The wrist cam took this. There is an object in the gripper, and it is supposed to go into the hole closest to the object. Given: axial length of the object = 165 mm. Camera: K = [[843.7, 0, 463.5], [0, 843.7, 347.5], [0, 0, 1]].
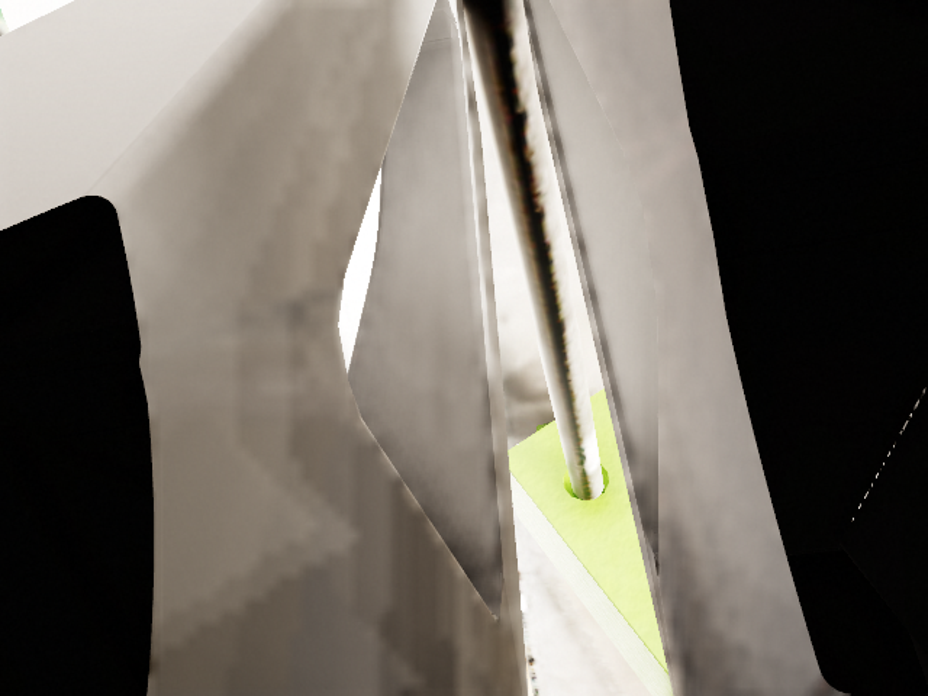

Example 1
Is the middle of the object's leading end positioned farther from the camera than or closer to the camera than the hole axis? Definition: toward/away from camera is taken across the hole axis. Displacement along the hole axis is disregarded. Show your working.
Leading end at (588, 485), hole at (585, 479)
Gap along the axis ≈ 3.4 mm
Pushed straight in, it lands at (589, 492)
Its miss has a component of 13.4 px closer to the camera
Scale that way ≈ 3.98 px/mm
Offset = 13.4 / 3.98 = 3.4 mm
Answer: Closer
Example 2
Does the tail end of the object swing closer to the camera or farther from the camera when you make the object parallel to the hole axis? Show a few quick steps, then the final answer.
If it were straight, the object would be seen about 28° from end-on
It's seen about 22° from end-on
Its tail end leans 28 - 22 = 6° closer to the camera, so its leading end points farther from the camera
Answer: Farther
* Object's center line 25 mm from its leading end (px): (578, 437)
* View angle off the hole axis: 28 deg
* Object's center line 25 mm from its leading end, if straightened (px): (578, 426)
